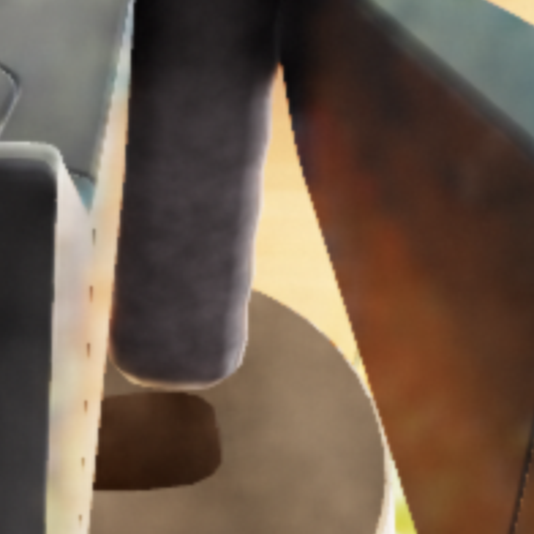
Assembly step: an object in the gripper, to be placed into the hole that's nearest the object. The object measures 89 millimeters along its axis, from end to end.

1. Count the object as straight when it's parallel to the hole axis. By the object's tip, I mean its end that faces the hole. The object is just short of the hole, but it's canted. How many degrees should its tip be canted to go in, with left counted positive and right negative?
-10°

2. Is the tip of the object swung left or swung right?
It's swung left.

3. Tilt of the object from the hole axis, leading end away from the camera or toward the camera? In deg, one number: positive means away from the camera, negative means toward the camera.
2

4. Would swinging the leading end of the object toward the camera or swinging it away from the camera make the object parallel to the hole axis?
Toward

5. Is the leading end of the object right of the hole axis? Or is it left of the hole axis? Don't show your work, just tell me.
Right

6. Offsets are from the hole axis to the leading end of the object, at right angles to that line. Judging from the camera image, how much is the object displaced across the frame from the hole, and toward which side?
4 mm toward the right

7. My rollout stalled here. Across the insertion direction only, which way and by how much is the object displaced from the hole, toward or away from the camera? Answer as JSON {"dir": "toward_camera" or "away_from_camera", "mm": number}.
{"dir": "away_from_camera", "mm": 1}
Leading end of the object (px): [169, 371]
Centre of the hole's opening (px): [140, 439]
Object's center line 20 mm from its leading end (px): [184, 219]

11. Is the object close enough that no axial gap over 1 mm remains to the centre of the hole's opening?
No
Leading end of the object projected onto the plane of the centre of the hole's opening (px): [177, 423]
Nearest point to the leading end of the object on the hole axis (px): [131, 387]
